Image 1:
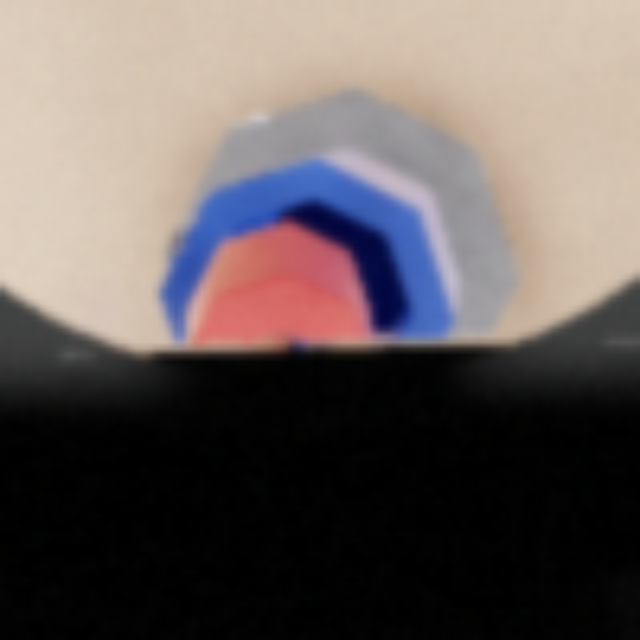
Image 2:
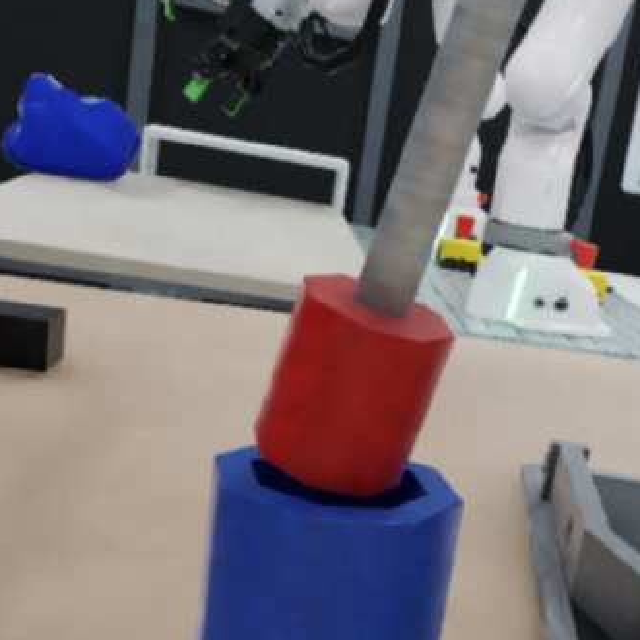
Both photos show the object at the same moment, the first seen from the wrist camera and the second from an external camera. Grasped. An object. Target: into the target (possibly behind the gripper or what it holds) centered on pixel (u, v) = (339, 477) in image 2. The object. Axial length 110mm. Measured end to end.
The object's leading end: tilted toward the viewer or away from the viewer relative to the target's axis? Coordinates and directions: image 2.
away
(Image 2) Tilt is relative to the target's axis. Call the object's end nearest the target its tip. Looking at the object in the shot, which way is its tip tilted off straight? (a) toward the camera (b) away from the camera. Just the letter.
b
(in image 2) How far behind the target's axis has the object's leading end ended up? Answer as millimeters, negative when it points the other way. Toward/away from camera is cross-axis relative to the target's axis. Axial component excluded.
-1.6
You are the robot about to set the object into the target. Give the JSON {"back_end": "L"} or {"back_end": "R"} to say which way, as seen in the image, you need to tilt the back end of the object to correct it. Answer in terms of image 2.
{"back_end": "L"}
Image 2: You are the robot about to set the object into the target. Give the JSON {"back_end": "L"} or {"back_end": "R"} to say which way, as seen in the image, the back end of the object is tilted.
{"back_end": "R"}
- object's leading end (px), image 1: (280, 307)
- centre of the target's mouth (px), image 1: (305, 306)
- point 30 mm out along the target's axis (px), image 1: (286, 328)
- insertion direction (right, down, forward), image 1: [0.07, -0.09, 0.99]
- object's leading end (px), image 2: (325, 458)
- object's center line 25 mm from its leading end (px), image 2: (391, 275)
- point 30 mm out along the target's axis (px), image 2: (372, 243)
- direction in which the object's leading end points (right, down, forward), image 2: [-0.37, 0.87, 0.34]
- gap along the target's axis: 2.8 mm
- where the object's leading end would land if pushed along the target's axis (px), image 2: (322, 479)
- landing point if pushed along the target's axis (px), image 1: (282, 305)
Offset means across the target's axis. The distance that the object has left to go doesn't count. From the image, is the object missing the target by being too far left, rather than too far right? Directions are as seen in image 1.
Yes
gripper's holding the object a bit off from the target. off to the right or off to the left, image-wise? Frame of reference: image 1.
to the left
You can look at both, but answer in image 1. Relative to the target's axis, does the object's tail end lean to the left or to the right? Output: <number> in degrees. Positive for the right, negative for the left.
4.0
